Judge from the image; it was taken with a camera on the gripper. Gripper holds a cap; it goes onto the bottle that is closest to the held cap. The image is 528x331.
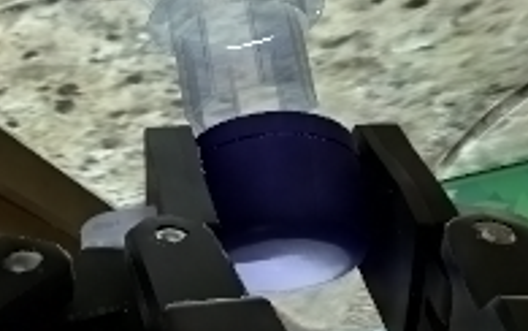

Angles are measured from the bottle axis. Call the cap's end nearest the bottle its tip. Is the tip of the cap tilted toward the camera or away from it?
away
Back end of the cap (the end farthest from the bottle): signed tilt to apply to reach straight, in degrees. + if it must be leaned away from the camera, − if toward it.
7°
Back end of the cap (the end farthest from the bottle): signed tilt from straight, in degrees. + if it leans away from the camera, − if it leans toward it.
-7°
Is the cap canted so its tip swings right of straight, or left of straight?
Right
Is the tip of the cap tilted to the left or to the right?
The tip is tilted to the right.
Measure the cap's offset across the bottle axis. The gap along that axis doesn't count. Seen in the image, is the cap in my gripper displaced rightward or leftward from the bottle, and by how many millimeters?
Rightward, 1.6 mm
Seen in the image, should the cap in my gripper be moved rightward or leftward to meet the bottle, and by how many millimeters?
Leftward, 1.6 mm
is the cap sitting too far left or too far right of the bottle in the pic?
too far right
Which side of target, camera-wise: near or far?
Near.
